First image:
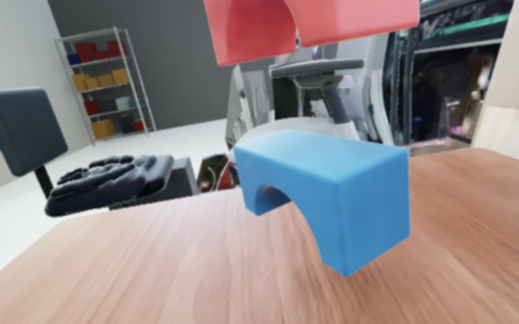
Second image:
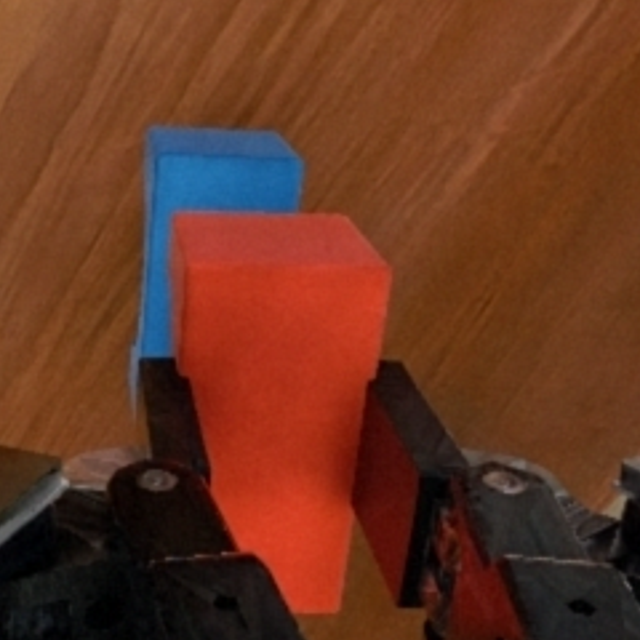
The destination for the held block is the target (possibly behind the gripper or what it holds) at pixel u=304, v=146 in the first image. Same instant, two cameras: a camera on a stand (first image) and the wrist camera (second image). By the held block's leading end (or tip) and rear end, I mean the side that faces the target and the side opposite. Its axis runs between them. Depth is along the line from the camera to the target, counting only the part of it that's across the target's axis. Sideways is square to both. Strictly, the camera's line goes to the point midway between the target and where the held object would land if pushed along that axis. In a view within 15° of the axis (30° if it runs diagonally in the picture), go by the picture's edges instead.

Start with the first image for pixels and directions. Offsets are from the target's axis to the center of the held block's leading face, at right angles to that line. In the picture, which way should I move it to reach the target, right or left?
left

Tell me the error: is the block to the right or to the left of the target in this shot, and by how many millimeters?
To the right, 2 millimeters

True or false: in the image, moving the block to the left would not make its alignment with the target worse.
True

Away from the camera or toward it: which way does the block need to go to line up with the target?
away

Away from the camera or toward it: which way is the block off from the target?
toward

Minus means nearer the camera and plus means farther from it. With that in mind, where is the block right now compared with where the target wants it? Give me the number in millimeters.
-1 mm
